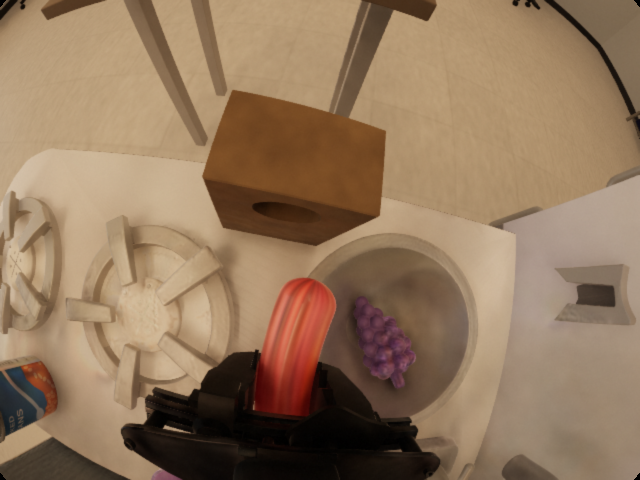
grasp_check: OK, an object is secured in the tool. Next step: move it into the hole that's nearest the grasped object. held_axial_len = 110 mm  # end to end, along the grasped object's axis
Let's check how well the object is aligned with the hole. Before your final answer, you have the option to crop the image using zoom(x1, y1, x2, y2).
zoom(160, 140, 490, 470)
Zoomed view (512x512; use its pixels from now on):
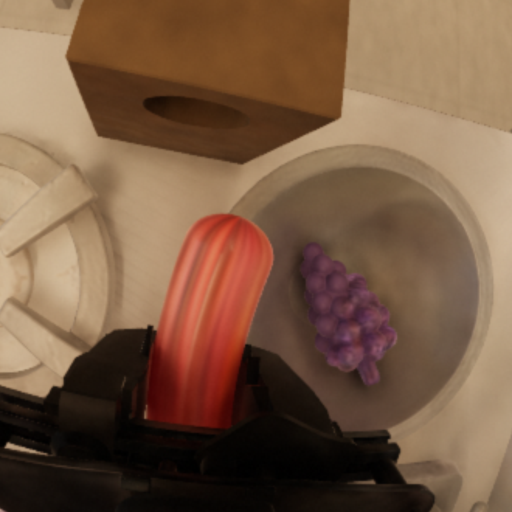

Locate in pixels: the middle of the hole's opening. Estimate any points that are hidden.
(195, 113)

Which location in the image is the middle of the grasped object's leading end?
(230, 214)

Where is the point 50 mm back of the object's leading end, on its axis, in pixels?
(207, 376)

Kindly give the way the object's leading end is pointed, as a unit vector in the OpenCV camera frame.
[0.14, -0.99, 0.10]

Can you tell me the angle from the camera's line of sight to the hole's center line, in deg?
75 degrees

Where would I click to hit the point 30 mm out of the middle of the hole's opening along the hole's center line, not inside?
(177, 219)

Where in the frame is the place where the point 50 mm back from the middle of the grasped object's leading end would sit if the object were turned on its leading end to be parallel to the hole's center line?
(205, 381)

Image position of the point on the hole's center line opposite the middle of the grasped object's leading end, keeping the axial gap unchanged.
(179, 205)

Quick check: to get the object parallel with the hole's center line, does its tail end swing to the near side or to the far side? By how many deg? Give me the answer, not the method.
near side, 5 degrees

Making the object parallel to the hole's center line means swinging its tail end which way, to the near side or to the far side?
near side

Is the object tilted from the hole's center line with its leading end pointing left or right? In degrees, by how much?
left, 1 degree

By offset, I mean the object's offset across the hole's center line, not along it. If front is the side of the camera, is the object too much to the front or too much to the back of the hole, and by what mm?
Too much to the back, 3.9 mm.

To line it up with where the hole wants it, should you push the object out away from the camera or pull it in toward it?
Pull in

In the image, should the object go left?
Yes

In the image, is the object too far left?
No

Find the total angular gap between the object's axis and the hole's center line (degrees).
5 degrees
